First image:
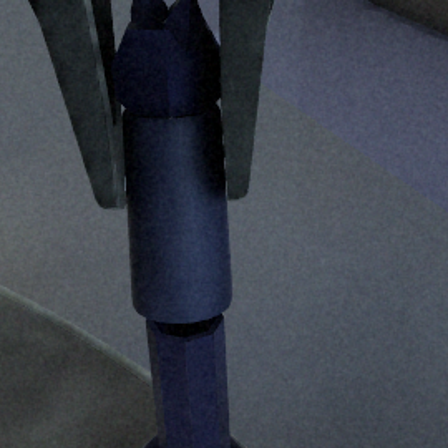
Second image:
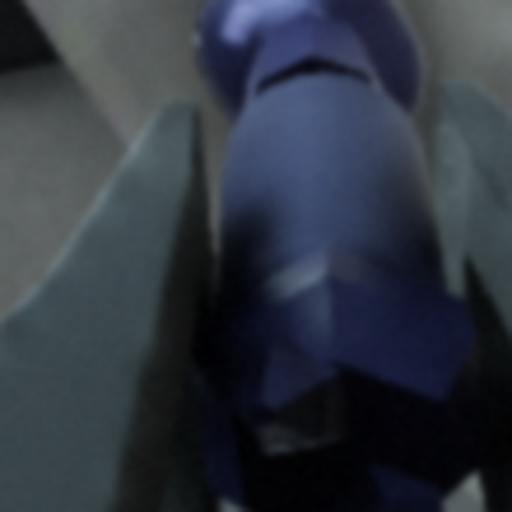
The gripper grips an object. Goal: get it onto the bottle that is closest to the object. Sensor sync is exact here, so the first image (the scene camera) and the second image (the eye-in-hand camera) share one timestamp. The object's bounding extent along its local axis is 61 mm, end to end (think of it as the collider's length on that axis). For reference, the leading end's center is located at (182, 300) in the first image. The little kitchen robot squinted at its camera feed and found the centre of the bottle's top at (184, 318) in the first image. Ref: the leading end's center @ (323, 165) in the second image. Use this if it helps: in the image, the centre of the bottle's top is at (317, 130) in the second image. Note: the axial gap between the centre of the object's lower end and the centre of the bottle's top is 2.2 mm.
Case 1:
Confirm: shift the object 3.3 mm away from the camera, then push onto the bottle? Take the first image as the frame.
Not yet. That move goes the wrong way. Swing the object's tail end 8° toward the camera, pivoting on its leading end. Shift the object 3.3 mm toward the camera. Then guide it straight on.
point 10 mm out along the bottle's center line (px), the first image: (182, 277)
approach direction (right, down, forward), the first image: [0.04, 0.83, 0.56]
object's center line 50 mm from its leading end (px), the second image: (340, 421)
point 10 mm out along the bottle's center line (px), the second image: (318, 151)
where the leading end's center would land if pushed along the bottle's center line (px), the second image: (323, 160)
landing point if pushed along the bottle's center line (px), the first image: (183, 309)
